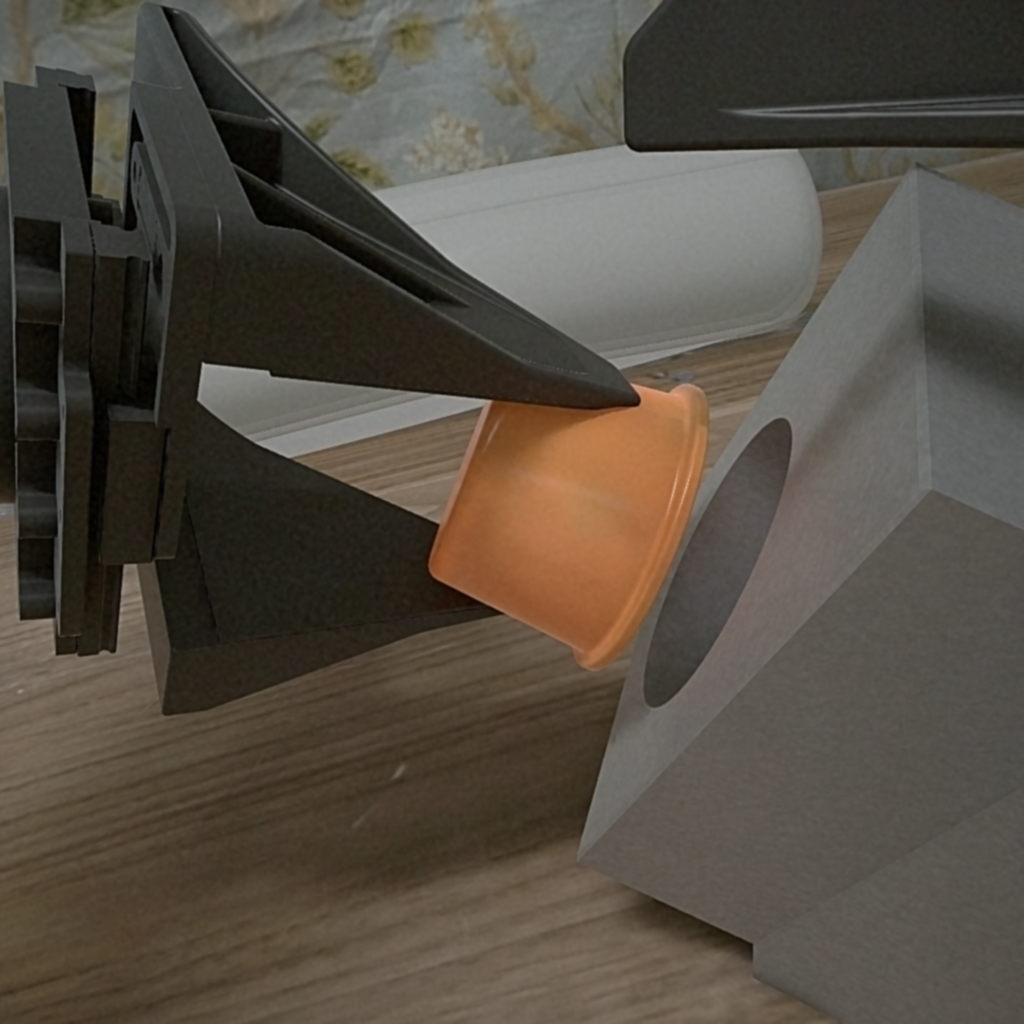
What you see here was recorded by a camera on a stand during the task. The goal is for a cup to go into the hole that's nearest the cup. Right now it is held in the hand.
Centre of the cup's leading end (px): (639, 527)
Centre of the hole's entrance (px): (711, 561)
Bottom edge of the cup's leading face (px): (586, 665)
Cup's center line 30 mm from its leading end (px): (505, 477)
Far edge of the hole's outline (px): (685, 549)
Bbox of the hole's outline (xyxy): [643, 418, 791, 707]
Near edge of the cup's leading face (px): (680, 544)
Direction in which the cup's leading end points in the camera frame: [0.93, 0.34, 0.10]
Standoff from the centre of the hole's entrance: 16.4 mm
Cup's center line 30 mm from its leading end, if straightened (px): (508, 468)
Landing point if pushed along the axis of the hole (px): (711, 560)
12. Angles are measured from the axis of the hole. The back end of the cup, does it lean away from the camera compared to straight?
No
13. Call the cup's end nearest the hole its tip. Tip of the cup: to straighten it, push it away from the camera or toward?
Toward
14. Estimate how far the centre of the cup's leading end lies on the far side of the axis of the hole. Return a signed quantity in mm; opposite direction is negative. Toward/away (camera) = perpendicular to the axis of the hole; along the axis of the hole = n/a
0.3
